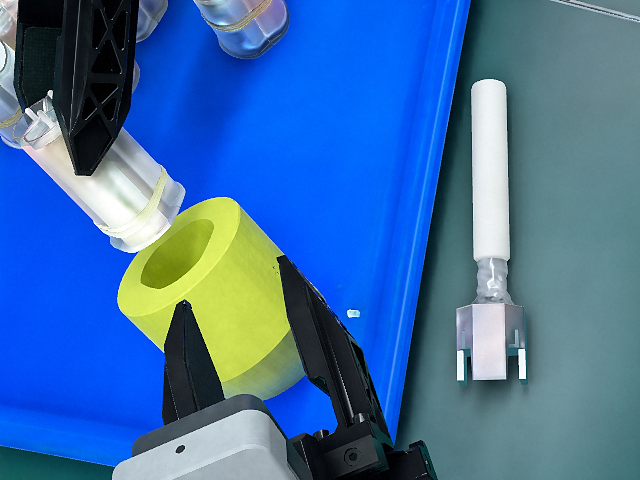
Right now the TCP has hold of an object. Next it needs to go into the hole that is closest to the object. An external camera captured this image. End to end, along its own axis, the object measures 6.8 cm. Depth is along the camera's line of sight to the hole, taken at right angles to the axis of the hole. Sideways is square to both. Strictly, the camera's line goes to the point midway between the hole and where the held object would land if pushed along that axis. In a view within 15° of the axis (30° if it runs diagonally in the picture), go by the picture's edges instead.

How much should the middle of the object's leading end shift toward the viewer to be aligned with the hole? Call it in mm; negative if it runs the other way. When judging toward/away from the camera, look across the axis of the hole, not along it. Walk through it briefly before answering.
Leading end at (149, 218), hole at (177, 254)
Gap along the axis ≈ 17.7 mm
Pushed straight in, it lands at (176, 247)
Its miss has a component of 5.8 px away from the viewer
Scale that way ≈ 0.98 px/mm
Offset = 5.8 / 0.98 = 5.9 mm
Answer: 5.9
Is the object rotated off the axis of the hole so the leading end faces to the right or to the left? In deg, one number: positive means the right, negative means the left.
0
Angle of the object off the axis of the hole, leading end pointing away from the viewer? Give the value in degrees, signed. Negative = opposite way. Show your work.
If it were straight, the object would be seen about 68° from end-on
It's seen about 64° from end-on
Its rear end leans 68 - 64 = 4° toward the viewer, so its leading end points away from the viewer
Answer: 4
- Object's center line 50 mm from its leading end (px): (69, 136)
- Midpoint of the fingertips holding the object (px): (65, 166)
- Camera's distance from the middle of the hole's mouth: 57.4 cm
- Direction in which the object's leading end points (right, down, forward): [0.56, 0.64, 0.52]
